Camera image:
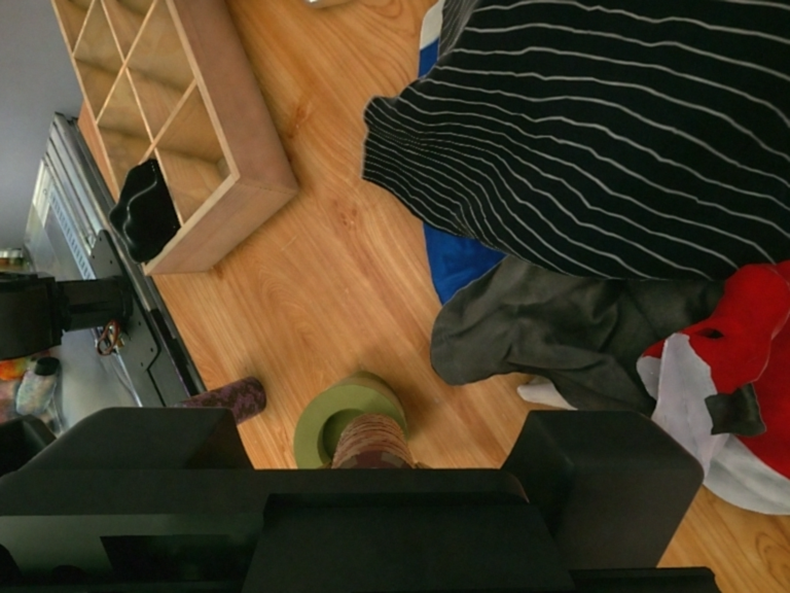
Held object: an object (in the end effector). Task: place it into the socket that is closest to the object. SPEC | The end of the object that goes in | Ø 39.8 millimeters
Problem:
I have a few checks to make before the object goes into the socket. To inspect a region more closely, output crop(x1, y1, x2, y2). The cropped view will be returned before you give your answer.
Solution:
crop(270, 350, 440, 520)
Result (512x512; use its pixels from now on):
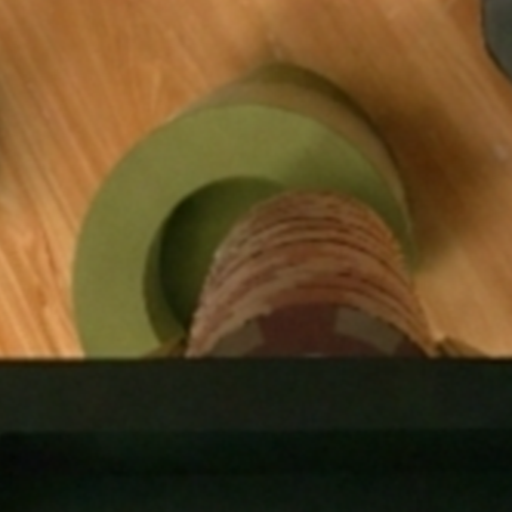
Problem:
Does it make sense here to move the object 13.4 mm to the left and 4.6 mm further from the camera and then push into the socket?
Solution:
No. Tilt the object's rear end 4 degrees to the left and 2 degrees further from the camera, pivoting on its leading end. Then make that move, and slide it straight in.
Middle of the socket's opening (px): [242, 280]
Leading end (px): [308, 294]
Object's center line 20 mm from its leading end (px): [309, 332]
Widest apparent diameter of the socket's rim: 213 px
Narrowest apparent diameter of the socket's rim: 198 px
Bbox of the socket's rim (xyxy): [142, 175, 341, 388]
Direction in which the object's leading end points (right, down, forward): [-0.08, 0.15, 0.99]
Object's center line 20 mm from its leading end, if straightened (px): [300, 334]
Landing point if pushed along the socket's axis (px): [311, 278]
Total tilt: 5 degrees
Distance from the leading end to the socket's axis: 14.2 mm
